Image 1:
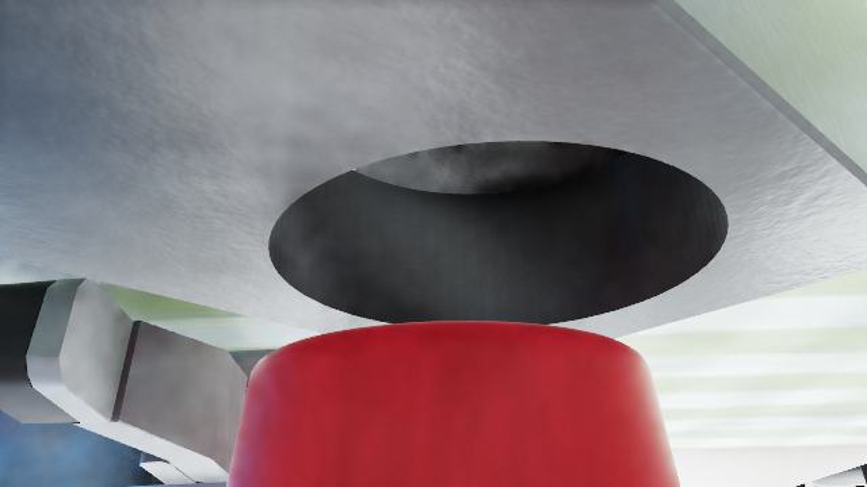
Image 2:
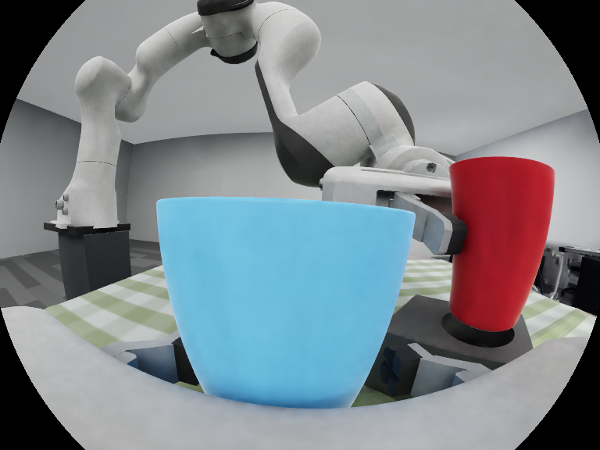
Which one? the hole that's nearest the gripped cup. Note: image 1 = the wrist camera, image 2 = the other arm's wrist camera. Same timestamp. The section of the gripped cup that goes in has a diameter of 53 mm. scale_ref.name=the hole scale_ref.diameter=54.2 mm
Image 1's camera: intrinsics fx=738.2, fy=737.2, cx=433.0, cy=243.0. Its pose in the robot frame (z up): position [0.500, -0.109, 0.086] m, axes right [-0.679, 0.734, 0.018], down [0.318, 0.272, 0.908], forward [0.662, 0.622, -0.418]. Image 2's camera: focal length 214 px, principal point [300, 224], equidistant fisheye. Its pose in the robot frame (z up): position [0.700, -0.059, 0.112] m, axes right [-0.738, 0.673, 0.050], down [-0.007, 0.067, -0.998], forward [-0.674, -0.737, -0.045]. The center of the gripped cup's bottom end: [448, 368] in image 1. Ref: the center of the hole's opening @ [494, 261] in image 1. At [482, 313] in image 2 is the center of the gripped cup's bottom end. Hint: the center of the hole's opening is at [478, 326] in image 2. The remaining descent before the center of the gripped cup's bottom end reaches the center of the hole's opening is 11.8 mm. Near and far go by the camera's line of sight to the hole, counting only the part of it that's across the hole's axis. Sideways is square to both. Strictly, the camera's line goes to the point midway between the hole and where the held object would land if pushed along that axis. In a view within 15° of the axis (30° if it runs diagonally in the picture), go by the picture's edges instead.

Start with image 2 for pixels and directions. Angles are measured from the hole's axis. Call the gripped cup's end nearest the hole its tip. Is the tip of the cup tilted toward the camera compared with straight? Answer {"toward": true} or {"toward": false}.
{"toward": false}
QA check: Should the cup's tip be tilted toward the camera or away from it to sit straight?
The tip should be tilted 2° toward the camera.
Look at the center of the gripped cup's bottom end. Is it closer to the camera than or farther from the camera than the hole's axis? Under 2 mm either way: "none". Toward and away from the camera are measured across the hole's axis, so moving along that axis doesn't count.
closer
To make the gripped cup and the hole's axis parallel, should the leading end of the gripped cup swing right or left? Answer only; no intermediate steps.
right
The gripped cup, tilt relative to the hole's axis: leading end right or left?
left
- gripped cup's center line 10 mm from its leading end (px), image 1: [450, 452]
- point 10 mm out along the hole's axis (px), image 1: [498, 339]
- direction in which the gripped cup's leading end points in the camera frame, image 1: [-0.02, -0.93, 0.37]
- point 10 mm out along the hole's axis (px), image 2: [482, 311]
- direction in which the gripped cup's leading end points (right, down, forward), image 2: [-0.04, 0.99, 0.10]
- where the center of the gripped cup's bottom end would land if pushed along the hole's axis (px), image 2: [477, 331]
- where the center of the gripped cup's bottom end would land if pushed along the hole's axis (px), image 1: [446, 278]
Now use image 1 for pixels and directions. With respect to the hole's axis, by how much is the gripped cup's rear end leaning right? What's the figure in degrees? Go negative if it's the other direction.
0
